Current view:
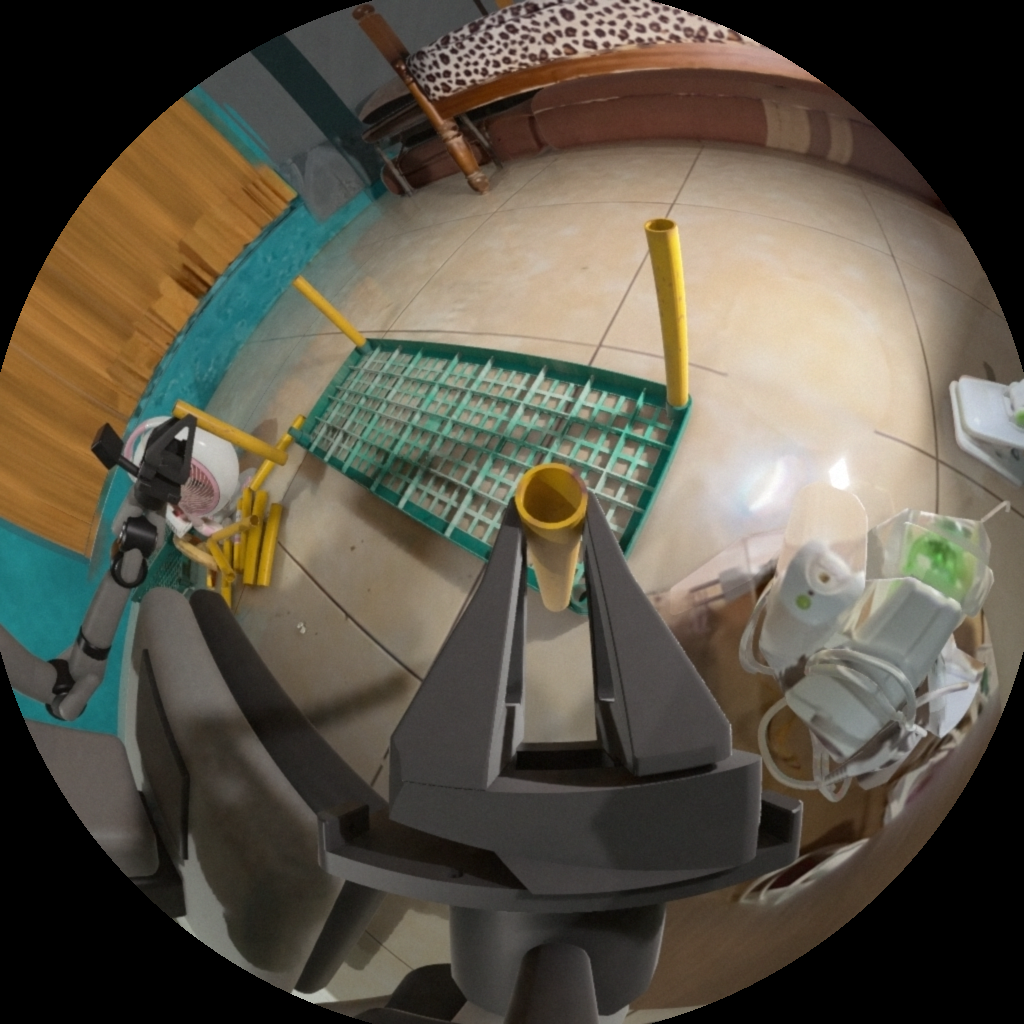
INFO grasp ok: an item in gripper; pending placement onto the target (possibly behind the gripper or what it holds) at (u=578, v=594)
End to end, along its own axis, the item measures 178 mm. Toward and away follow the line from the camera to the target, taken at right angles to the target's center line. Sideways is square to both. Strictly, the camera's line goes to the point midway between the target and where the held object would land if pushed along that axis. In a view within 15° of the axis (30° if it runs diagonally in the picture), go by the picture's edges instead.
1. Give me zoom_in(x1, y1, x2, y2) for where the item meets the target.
zoom_in(510, 550, 620, 660)
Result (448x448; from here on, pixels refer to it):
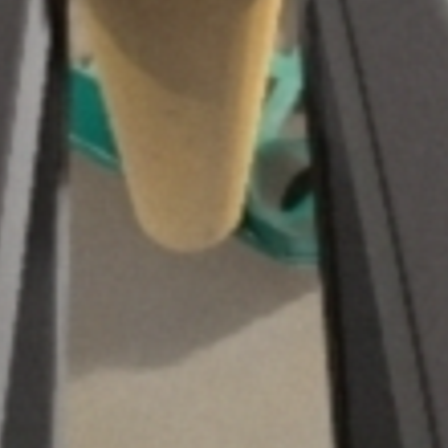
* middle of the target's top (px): (280, 180)
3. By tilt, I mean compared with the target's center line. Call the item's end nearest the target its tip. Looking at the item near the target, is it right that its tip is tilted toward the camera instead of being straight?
No
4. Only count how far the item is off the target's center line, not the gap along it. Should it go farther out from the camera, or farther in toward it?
Farther in toward the camera, 12.5 mm.
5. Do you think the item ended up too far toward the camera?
No
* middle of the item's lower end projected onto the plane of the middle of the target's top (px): (195, 201)
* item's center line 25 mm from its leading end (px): (187, 174)
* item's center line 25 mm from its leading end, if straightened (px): (146, 180)
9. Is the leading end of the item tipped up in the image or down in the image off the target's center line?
down
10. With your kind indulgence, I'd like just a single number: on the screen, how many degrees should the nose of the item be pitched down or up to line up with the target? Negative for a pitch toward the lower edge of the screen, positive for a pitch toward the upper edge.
+9°
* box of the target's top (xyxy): [238, 138, 322, 223]
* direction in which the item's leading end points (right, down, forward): [0.12, 0.38, 0.92]
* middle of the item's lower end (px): (188, 198)
